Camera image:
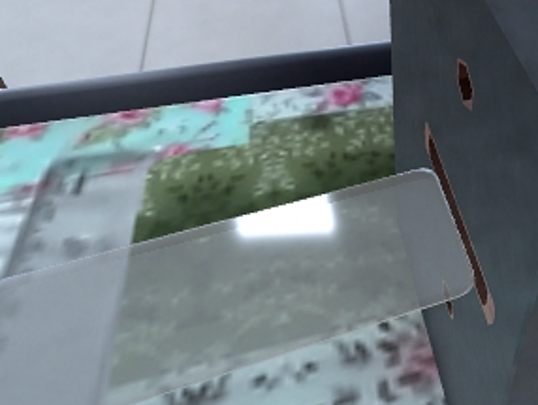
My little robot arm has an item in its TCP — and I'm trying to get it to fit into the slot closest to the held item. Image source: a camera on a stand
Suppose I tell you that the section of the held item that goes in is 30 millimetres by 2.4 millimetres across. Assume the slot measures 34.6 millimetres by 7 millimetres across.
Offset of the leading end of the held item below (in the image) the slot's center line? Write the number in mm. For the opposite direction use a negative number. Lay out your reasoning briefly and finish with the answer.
Leading end at (454, 220), slot at (454, 213)
Gap along the axis ≈ 1.3 mm
Pushed straight in, it lands at (461, 219)
Its miss has a component of 7.5 px down in the image
Scale that way ≈ 5.83 px/mm
Offset = 7.5 / 5.83 = 1.3 mm
Answer: 1.3

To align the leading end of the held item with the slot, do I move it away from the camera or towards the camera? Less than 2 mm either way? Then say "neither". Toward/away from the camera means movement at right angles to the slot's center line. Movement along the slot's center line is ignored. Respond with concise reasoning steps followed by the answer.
Leading end at (454, 220), slot at (454, 213)
Gap along the axis ≈ 1.3 mm
Pushed straight in, it lands at (461, 219)
Its miss has a component of 5.1 px towards the camera
Scale that way ≈ 1.16 px/mm
Offset = 5.1 / 1.16 = 4.4 mm
Answer: Away

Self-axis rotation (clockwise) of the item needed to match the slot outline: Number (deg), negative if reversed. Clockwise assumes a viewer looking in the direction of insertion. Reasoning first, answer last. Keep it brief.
Across its leading end, its midline runs from (434, 169) to (479, 286)
Matched to the slot, that would run from (433, 157) to (480, 298)
So it's rolled about 13° counterclockwise
Answer: 13

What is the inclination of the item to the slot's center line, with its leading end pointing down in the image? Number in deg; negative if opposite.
-2

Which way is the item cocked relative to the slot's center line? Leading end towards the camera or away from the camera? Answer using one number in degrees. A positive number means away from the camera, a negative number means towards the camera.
-5

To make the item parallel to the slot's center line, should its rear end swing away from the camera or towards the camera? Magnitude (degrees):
Towards, 5 degrees

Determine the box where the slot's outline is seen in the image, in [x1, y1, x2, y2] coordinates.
[428, 135, 487, 305]

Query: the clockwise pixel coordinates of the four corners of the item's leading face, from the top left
(433, 164), (478, 280), (479, 291), (435, 174)

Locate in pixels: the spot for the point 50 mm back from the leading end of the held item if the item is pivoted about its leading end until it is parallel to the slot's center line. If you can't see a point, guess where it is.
(131, 305)

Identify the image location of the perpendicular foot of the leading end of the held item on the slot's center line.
(447, 214)
